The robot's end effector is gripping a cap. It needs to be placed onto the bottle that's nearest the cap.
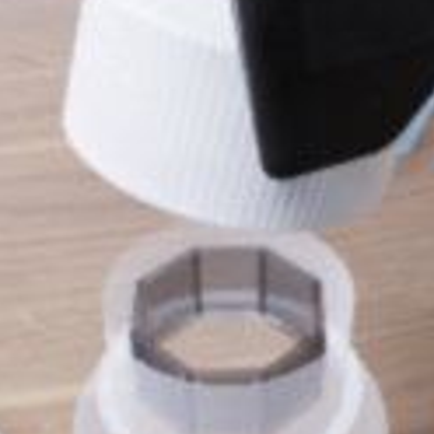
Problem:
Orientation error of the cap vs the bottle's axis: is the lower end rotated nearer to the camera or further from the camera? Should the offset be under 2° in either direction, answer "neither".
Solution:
nearer
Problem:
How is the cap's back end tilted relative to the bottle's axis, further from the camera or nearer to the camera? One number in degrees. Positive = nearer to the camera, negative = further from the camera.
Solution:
-6
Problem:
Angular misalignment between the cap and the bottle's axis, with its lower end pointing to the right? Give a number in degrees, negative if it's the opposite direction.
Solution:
-13
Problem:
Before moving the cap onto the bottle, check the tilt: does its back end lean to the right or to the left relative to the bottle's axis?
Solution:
right
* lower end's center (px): [227, 141]
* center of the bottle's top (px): [228, 305]
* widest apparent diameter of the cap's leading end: 330 px
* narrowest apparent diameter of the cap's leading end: 148 px
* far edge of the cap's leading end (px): [223, 76]
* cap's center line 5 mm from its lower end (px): [237, 101]
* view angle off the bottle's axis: 47°
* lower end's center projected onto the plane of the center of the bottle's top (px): [229, 306]
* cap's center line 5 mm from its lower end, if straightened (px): [227, 102]
